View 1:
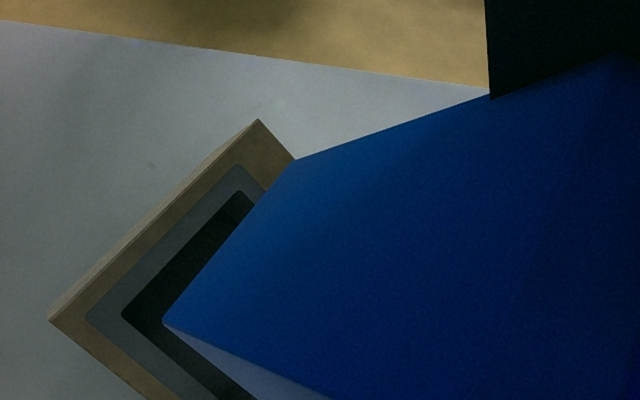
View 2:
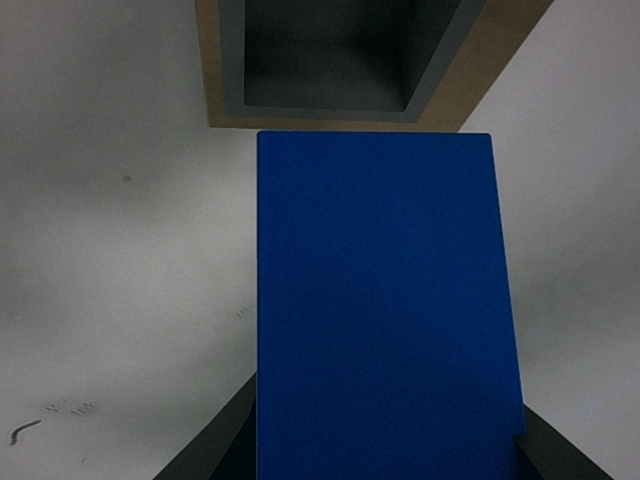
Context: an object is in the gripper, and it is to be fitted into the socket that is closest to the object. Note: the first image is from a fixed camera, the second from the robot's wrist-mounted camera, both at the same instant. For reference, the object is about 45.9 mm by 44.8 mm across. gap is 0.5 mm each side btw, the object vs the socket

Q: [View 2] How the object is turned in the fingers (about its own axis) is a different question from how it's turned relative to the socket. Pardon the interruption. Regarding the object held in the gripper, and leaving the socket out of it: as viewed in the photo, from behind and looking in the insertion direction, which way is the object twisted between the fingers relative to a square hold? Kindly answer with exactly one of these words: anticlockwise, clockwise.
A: clockwise
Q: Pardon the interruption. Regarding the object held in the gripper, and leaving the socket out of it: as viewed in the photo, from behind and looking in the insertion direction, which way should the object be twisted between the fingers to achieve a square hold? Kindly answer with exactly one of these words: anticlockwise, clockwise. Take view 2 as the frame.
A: anticlockwise
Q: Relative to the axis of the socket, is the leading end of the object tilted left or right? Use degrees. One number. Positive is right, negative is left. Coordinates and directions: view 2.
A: 1
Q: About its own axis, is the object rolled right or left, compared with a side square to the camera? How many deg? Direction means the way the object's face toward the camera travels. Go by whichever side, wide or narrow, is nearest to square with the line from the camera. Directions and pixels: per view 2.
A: right, 10°
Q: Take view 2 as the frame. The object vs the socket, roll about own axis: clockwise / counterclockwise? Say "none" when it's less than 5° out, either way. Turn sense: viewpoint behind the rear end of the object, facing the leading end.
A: none
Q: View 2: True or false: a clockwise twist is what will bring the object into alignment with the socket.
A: True
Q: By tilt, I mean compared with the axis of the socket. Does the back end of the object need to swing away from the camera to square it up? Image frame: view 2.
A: No
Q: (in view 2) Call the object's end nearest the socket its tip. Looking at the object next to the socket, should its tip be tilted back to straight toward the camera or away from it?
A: Its tip should be tilted back away from the camera.
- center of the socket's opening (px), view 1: (244, 303)
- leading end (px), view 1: (304, 299)
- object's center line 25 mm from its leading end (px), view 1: (376, 309)
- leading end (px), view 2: (358, 176)
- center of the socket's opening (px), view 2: (339, 57)
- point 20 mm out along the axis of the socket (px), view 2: (343, 130)
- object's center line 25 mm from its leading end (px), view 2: (363, 285)
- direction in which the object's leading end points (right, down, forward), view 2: [-0.03, -0.96, 0.26]
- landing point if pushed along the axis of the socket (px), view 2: (350, 57)
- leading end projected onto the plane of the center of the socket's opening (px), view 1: (250, 294)
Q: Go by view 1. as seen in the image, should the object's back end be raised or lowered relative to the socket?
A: it should be raised.
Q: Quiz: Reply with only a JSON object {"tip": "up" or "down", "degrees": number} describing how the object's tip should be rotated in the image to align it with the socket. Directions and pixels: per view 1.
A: {"tip": "down", "degrees": 2}
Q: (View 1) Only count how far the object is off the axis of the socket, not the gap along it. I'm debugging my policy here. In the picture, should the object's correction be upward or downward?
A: Downward
